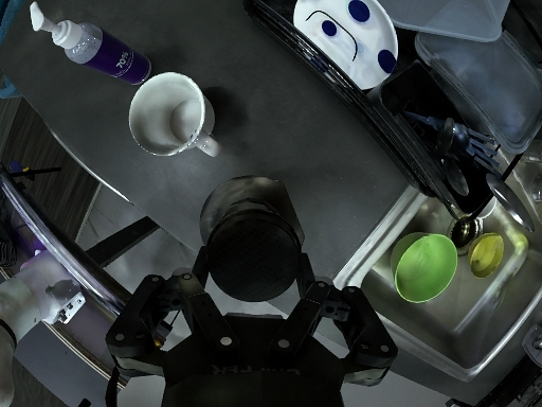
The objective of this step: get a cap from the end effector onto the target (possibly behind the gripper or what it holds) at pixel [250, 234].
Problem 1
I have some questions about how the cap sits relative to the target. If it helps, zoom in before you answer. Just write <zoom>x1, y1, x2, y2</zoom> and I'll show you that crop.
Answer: <zoom>170, 180, 320, 330</zoom>
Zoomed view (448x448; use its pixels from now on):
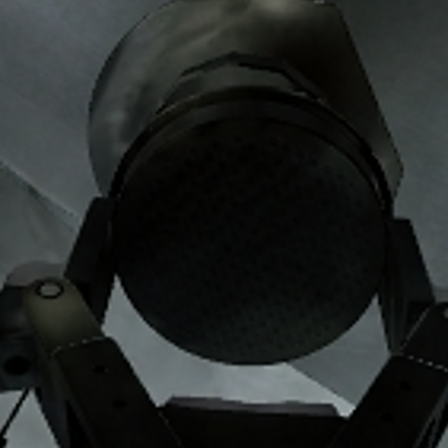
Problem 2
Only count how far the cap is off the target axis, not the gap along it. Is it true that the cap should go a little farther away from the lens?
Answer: No
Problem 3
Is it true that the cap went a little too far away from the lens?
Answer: Yes
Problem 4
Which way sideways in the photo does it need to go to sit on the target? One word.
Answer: left
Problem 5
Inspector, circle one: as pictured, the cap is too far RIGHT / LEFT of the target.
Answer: Right
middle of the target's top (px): (239, 162)
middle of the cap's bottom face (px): (249, 222)
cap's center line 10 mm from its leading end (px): (249, 238)
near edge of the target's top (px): (265, 63)
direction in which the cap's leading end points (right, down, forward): [-0.06, -0.22, 0.97]
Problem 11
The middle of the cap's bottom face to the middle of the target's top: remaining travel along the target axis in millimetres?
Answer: Unclear from this far: probably 34 to 60 mm. A closer look would settle it.
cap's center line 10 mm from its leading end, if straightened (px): (246, 237)
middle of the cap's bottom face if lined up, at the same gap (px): (225, 207)
